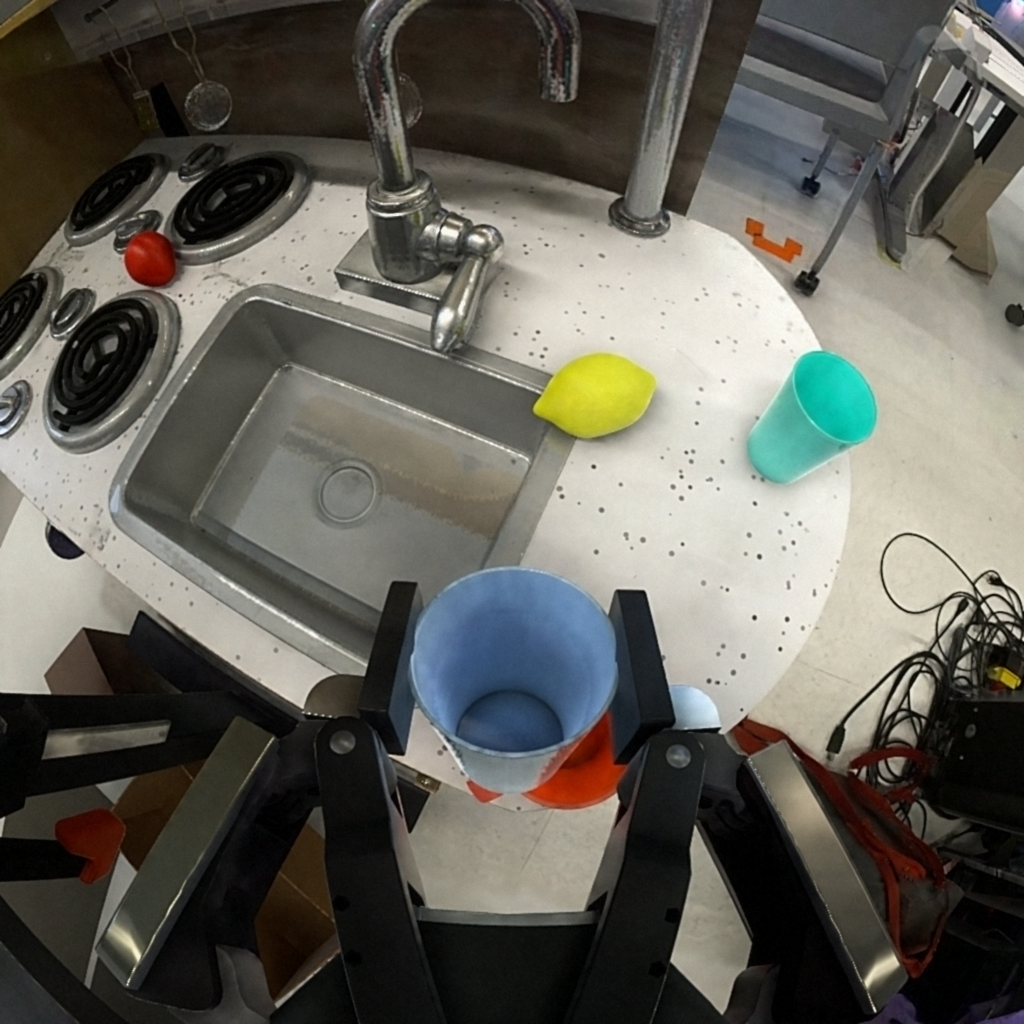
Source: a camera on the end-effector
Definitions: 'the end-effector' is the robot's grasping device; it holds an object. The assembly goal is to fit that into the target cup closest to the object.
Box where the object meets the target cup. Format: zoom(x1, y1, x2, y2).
zoom(170, 544, 650, 1024)
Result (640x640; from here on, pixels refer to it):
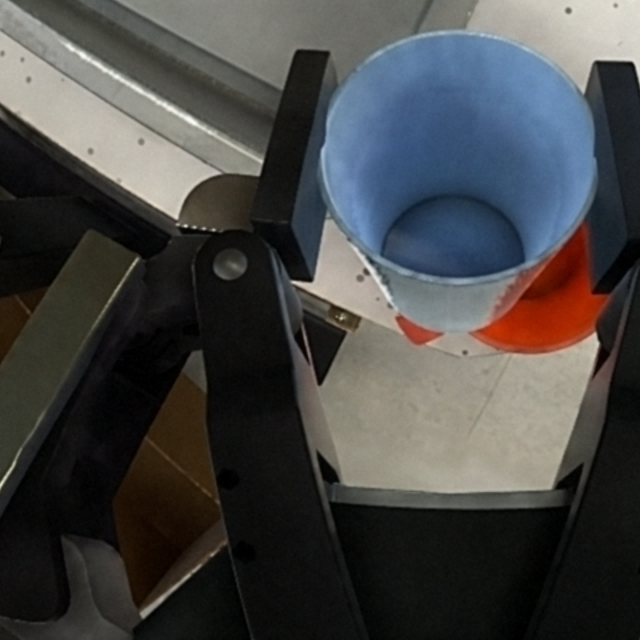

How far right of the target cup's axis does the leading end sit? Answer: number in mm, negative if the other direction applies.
-23.1

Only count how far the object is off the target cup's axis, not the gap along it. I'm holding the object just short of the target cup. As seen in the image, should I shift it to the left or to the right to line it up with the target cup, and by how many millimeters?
To the right, 23.1 mm

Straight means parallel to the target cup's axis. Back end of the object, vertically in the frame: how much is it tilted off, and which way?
26°, up

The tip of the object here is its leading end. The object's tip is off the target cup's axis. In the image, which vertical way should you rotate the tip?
Up

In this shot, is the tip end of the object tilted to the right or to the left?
It's tilted to the left.

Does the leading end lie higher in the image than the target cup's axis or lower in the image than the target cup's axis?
higher
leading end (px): [452, 261]
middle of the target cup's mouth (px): [535, 258]
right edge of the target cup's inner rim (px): [628, 253]
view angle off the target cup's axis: 10 deg
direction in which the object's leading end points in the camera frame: [-0.02, 0.68, 0.73]
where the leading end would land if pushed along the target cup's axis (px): [453, 250]
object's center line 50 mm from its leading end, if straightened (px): [449, 301]
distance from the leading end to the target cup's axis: 23.3 mm
